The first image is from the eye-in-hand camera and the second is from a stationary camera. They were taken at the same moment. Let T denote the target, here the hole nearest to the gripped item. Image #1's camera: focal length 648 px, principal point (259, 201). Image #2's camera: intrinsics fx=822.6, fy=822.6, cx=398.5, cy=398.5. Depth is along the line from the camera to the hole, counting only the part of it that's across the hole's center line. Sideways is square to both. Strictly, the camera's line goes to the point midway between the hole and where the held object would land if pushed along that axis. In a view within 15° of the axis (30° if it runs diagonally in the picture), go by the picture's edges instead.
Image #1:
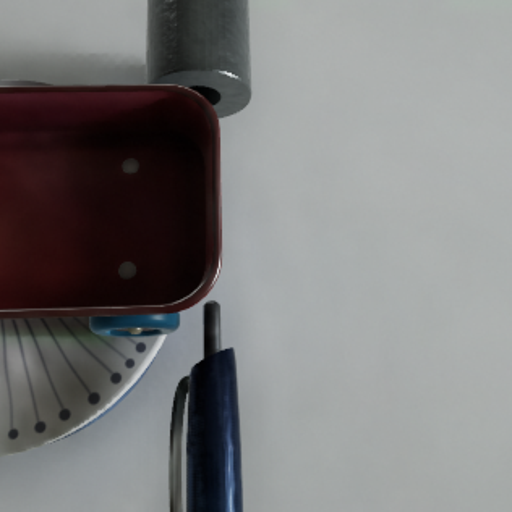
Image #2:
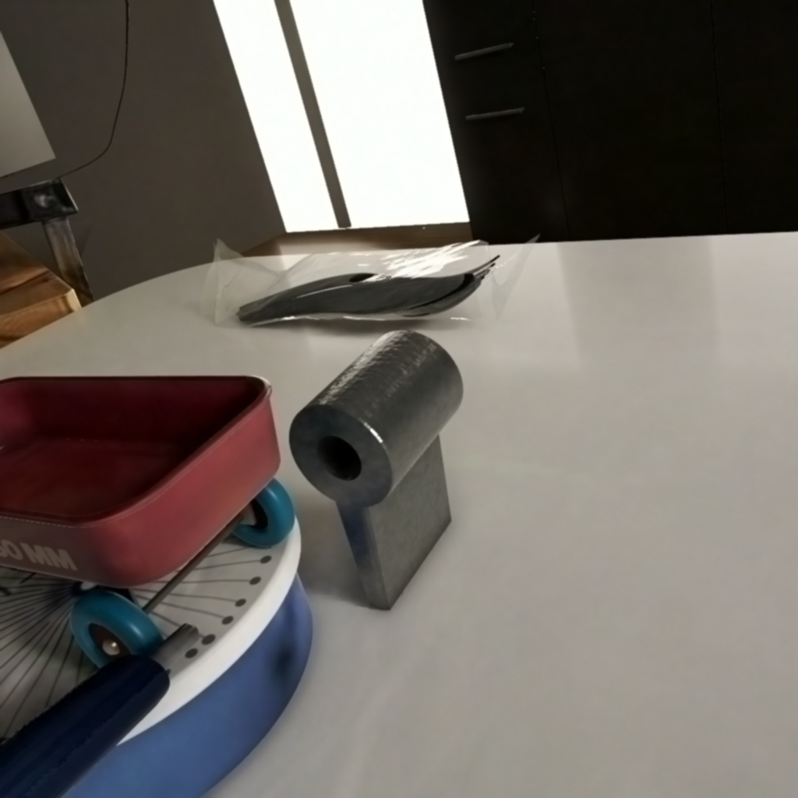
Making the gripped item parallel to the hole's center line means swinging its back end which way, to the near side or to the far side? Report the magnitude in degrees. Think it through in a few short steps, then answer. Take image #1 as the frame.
If it were straight, the gripped item would be seen about 80° from end-on
It's seen about 72° from end-on
Its back end leans 80 - 72 = 8° to the near side, so its leading end points to the far side
Answer: Far side, 8°

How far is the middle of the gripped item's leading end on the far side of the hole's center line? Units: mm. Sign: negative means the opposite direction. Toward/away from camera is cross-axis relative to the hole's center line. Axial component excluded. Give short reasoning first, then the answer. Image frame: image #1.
Image #1: leading end at (211, 301), hole at (198, 97)
Image #2: leading end at (194, 629), hole at (339, 458)
Let g be the gap along the axis, d the offset away from image #1's camera, and s the offset to the right in image #1
s ≈ 2.9 mm
In image #1 it looks 48.0 mm out along the axis: 0.88 g + 0.47 d = 48.0
In image #2 it looks 2.1 mm across the axis (right is positive): 0.76 d + 0.65 s = 2.1
Solving: g = 54.4 mm, d = 0.3 mm
Answer: 0.3

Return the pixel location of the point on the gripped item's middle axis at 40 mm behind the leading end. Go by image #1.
(214, 484)

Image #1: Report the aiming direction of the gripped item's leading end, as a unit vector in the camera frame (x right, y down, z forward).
[-0.05, -0.89, 0.45]

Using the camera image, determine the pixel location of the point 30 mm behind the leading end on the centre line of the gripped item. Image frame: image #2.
(57, 748)

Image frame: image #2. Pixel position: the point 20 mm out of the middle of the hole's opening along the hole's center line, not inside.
(289, 511)

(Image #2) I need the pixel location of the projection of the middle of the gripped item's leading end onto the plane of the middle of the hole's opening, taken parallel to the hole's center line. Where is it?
(349, 460)

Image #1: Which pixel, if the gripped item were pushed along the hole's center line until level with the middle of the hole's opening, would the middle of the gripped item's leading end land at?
(209, 97)
